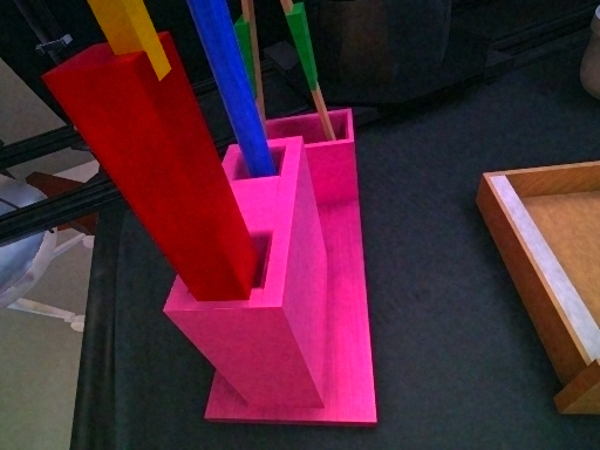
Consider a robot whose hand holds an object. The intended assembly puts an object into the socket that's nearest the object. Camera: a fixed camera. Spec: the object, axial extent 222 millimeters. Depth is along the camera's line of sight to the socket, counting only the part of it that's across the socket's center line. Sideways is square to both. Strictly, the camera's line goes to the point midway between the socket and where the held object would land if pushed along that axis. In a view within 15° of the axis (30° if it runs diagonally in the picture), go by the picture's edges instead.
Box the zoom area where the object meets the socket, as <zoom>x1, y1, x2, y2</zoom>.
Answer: <zoom>110, 140, 400, 430</zoom>
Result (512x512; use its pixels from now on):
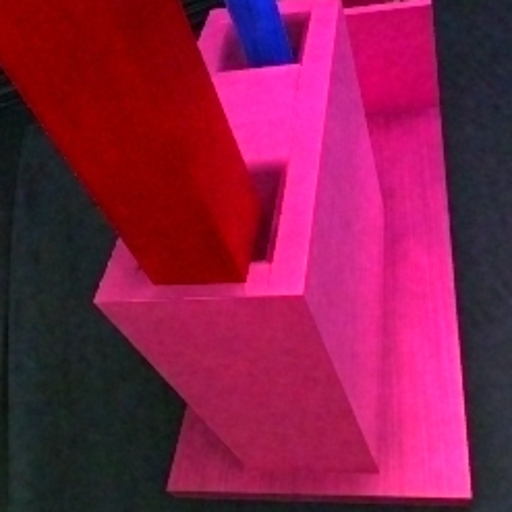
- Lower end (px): [210, 245]
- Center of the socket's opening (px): [217, 210]
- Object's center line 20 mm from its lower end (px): [164, 157]
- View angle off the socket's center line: 45°
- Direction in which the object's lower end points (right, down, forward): [0.17, 0.71, 0.68]
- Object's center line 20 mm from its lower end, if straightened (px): [161, 160]
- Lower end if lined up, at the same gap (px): [215, 206]
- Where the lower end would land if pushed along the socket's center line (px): [212, 248]
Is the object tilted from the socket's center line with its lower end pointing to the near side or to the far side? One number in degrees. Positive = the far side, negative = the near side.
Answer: -1
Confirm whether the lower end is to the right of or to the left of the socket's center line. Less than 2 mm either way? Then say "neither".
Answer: Left
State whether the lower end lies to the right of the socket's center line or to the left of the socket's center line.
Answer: Left
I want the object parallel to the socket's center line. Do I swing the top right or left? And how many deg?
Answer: 1° left
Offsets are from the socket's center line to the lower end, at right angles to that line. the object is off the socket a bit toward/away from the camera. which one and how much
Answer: toward, 7.2 mm
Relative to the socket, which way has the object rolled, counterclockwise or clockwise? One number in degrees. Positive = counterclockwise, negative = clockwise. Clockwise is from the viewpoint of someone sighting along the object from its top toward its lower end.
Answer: 0
